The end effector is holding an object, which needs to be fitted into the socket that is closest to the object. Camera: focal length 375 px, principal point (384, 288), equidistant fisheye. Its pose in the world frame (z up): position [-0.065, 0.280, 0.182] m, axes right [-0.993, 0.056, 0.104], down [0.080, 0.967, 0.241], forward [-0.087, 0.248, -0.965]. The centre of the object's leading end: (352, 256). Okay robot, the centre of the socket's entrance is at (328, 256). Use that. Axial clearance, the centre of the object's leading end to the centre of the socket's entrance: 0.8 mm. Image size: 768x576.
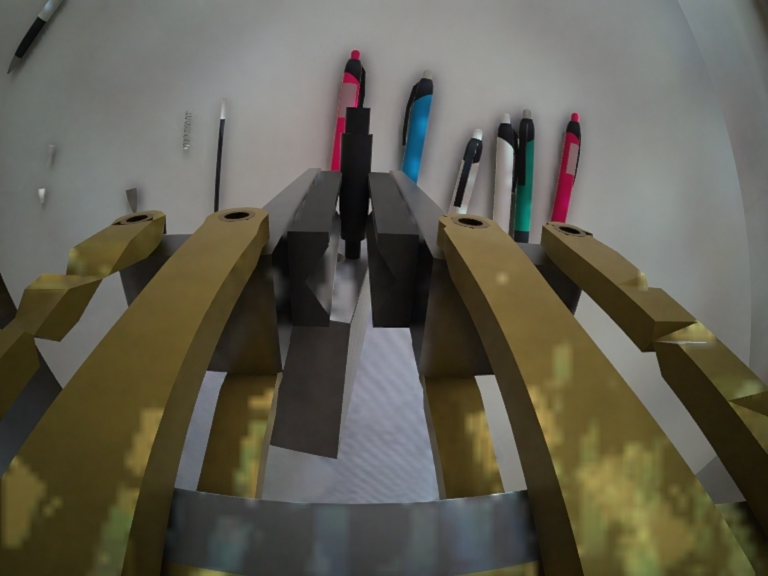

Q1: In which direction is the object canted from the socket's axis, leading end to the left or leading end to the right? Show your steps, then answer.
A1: Leading end at (352, 256)
50 mm back along its center line: (357, 119)
If it were straight, that would be at (369, 119)
The difference has a component of 12.2 px to the left
At about 2.99 px/mm, that's 12.2 / 2.99 = 4.1 mm
Its back end leans asin(4.1 / 50) = 5° that way, so its leading end points to the right
Answer: Right

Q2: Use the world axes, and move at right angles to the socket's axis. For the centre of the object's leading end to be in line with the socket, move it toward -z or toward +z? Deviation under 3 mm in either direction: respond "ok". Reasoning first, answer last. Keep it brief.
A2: Move to the right ≈ -9.0 mm, along [-0.98, 0.18, 0.01]
Move away from the viewer ≈ -0.4 mm, along [-0.04, -0.21, -0.98]
z: -9.0 × 0.01 + -0.4 × -0.98 = 0.3 mm
Answer: ok

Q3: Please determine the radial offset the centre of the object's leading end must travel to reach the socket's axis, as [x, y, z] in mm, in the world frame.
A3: [8.9, -1.5, 0.3]

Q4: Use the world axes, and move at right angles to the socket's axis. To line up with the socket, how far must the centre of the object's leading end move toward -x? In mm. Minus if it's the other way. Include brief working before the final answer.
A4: Move to the right ≈ -9.0 mm, along [-0.98, 0.18, 0.01]
Move away from the viewer ≈ -0.4 mm, along [-0.04, -0.21, -0.98]
x: -9.0 × -0.98 + -0.4 × -0.04 = 8.8 mm
Answer: -8.8

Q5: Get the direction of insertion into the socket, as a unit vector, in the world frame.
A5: [0.17, 0.96, -0.21]

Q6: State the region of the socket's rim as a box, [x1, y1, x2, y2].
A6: [311, 250, 344, 263]

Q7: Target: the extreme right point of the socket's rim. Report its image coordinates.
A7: (344, 258)

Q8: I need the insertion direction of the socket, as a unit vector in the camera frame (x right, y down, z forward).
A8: [-0.14, 0.89, 0.43]

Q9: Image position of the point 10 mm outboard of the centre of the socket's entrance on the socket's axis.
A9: (330, 231)

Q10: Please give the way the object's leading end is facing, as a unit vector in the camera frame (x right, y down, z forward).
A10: [-0.06, 0.89, 0.44]

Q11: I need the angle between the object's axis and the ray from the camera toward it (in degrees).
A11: 68 deg

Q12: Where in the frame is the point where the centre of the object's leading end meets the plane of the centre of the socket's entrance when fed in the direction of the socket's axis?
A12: (352, 258)
